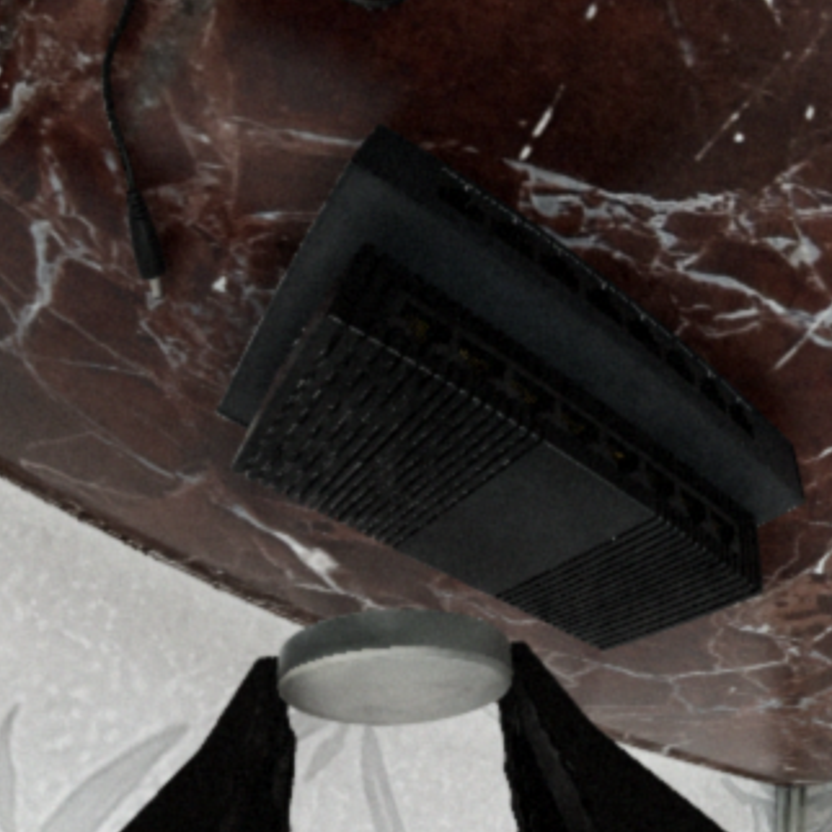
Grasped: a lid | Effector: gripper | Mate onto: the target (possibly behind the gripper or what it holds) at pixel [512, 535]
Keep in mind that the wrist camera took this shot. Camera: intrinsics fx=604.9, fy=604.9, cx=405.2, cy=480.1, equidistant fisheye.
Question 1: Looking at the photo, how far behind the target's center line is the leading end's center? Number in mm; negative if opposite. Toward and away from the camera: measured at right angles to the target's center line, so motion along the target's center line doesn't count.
-11.8
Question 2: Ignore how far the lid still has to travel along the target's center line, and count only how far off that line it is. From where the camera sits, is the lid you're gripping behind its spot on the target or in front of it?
In front
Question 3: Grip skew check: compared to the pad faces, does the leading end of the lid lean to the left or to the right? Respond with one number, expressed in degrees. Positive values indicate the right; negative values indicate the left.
0
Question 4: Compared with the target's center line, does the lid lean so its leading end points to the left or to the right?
Left
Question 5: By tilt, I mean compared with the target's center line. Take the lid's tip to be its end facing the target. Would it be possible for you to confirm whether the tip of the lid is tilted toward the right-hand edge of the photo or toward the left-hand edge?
It is tilted toward the left-hand edge.
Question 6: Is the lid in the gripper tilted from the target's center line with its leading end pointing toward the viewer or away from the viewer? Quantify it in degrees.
Away, 2 deg
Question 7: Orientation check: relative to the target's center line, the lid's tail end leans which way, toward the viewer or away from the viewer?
Toward
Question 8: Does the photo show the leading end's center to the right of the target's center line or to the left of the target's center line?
Left
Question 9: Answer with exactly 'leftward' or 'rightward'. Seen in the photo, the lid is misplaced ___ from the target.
leftward
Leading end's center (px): (394, 657)
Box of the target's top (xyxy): [227, 308, 766, 651]
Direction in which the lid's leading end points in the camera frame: [-0.06, -0.78, 0.62]
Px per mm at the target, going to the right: 3.8
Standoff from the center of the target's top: 42.9 mm
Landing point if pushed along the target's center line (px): (433, 494)
